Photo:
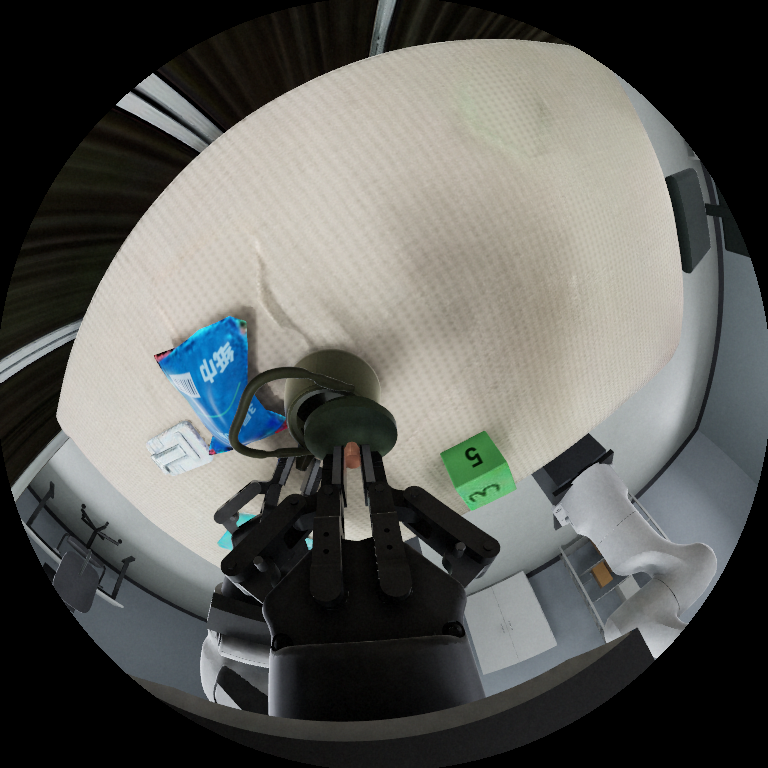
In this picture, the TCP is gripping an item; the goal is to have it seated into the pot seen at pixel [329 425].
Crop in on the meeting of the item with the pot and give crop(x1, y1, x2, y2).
crop(250, 290, 450, 490)
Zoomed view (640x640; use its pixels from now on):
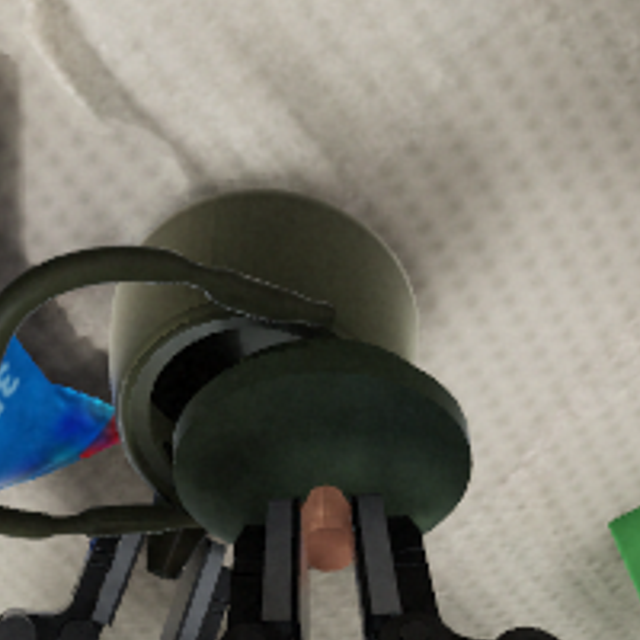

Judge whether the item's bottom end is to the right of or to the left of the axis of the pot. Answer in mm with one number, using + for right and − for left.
16.3

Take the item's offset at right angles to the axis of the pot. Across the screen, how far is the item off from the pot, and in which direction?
16.3 mm to the right

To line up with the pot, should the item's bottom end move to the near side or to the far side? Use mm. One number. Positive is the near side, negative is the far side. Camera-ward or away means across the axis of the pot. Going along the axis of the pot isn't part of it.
-20.7

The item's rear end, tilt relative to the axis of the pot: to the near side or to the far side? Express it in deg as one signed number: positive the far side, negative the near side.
13

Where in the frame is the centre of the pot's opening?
(254, 432)

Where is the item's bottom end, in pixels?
(320, 429)

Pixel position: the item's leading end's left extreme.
(198, 426)

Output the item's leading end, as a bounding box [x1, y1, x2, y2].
[198, 337, 442, 504]

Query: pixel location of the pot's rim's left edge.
(127, 424)

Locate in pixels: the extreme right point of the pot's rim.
(383, 437)

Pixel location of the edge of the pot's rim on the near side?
(257, 316)

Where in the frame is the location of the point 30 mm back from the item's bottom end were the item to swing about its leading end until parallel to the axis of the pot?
(323, 514)

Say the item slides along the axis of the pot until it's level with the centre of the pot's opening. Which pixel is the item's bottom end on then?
(319, 368)

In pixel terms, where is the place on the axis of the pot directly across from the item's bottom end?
(249, 496)
